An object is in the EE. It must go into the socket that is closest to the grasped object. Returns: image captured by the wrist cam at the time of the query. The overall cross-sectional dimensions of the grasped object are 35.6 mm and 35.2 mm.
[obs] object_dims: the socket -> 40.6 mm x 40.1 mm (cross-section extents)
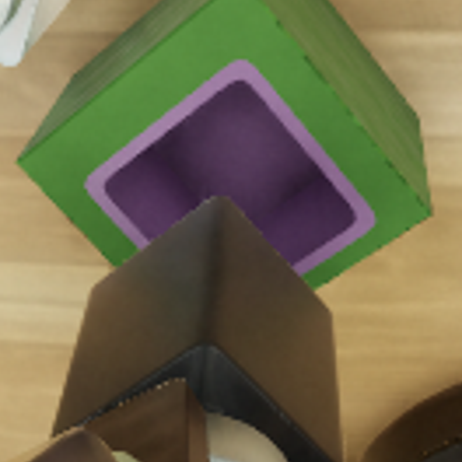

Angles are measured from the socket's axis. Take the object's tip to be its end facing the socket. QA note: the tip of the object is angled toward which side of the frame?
Left

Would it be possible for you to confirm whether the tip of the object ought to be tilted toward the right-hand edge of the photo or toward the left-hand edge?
It ought to be tilted toward the right-hand edge.

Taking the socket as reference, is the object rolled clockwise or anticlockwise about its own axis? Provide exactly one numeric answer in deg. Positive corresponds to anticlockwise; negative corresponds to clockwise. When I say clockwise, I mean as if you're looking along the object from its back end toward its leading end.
0

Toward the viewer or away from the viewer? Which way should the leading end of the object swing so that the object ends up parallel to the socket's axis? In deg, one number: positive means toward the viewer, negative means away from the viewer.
-1

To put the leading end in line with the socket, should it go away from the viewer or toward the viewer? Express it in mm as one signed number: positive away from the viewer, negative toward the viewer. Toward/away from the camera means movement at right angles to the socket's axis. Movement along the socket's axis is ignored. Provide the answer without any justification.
-8

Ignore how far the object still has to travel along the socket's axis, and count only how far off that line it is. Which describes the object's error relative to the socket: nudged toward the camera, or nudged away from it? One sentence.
It's nudged away from the camera.

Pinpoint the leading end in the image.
(211, 301)

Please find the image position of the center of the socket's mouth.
(228, 202)

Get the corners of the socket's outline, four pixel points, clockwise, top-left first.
(97, 185), (241, 73), (362, 219), (217, 316)

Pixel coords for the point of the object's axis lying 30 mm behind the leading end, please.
(203, 392)

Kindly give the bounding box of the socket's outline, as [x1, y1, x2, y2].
[97, 73, 362, 316]

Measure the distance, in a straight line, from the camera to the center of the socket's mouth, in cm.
23.3 cm

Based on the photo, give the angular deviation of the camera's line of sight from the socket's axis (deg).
26°

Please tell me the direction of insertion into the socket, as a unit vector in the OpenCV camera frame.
[0.14, -0.52, 0.84]

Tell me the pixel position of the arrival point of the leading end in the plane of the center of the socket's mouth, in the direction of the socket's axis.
(225, 237)

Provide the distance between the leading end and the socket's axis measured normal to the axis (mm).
8 mm
